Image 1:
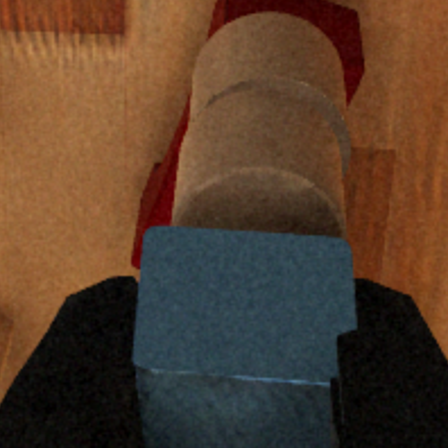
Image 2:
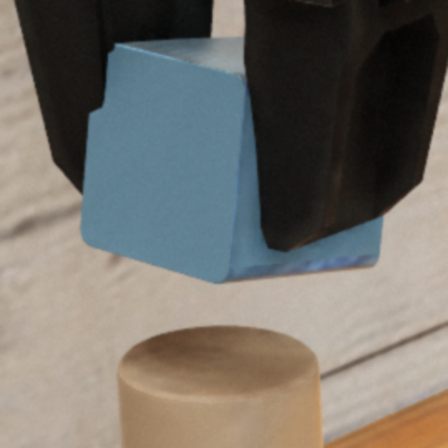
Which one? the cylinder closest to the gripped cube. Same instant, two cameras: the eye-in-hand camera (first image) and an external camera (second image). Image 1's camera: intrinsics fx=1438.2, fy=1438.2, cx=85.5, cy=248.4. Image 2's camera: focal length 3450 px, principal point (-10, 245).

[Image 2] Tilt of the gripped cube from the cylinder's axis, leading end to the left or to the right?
left
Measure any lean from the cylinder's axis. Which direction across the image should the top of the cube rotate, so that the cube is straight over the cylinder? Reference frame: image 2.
Left
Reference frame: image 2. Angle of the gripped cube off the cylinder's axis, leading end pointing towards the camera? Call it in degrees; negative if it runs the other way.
+9
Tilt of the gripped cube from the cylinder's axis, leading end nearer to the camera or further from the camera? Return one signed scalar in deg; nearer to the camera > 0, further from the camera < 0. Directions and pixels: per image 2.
+9
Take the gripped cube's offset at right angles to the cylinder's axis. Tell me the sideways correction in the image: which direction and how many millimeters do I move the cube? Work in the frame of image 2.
Left, 2 mm
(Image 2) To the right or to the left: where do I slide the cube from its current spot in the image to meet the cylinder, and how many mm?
To the left, 2 mm
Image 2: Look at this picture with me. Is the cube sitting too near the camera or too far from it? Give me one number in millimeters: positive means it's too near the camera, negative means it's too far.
+2 mm
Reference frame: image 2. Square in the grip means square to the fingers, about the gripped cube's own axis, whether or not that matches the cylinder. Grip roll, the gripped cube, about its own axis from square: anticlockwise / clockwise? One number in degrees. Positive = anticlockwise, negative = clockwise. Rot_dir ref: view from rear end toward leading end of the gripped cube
-7
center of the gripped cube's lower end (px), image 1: (238, 300)
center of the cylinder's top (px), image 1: (257, 246)
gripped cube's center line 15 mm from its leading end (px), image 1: (237, 373)
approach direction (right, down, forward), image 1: [0.11, -0.53, 0.84]
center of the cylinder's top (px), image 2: (217, 358)
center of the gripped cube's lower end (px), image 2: (227, 257)
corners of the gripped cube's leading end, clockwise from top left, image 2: (79, 243), (229, 229), (377, 271), (226, 287)
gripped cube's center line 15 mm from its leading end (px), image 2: (237, 151)
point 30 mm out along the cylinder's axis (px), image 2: (209, 157)
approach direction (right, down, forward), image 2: [0.06, 0.94, 0.34]
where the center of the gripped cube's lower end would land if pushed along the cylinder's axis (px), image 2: (231, 362)
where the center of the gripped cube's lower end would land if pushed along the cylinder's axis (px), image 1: (240, 246)
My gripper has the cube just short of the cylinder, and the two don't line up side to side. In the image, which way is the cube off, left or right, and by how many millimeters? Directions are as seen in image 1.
Left, 3 mm
